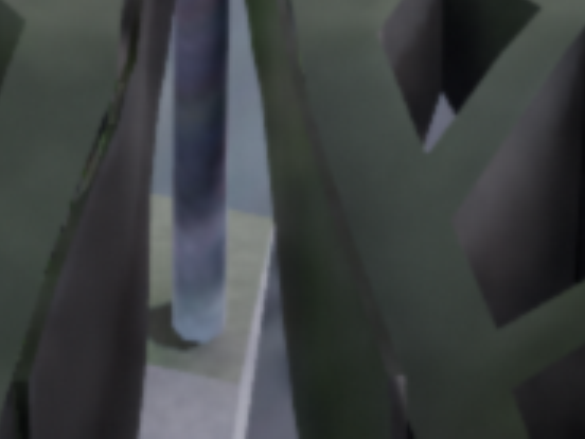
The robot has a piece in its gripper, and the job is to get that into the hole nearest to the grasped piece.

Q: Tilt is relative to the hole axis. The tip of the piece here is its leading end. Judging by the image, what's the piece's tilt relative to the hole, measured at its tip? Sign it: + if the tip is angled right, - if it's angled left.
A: 6°
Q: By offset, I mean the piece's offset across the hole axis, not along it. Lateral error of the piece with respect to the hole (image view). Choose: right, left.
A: Right
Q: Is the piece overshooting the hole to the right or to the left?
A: right
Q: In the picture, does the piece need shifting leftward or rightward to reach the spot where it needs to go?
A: It needs shifting leftward.
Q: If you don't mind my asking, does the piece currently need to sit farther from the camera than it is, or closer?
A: farther
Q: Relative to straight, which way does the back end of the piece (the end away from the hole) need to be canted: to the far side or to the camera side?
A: Far side
